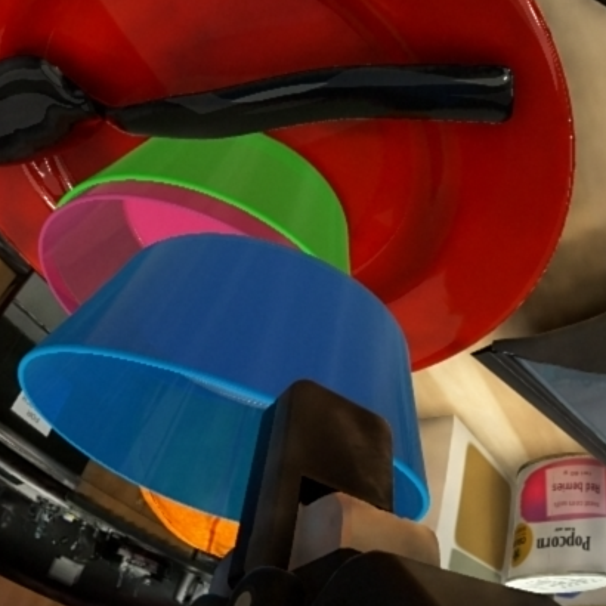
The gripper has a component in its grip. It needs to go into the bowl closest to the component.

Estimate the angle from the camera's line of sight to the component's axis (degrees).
58.4 degrees
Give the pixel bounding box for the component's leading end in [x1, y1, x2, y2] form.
[126, 229, 405, 406]
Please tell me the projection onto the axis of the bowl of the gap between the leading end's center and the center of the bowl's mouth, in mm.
3.3 mm
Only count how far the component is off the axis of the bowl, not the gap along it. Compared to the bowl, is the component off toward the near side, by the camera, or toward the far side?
Toward the near side, 17.9 mm.
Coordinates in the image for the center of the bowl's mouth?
(182, 322)
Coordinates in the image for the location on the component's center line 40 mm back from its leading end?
(220, 446)
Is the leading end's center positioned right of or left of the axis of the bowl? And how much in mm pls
Right, 25.8 mm
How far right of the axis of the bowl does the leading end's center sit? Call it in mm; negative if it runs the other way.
25.8
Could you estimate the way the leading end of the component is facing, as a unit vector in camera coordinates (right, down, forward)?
[0.26, -0.67, 0.69]
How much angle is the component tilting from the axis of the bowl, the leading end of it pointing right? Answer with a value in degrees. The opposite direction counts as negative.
-0.7
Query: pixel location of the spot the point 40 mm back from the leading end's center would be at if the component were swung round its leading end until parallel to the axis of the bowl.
(218, 446)
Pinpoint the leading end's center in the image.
(259, 336)
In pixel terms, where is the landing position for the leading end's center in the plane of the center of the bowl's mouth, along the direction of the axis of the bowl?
(262, 328)
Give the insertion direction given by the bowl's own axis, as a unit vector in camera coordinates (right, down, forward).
[0.27, -0.67, 0.69]
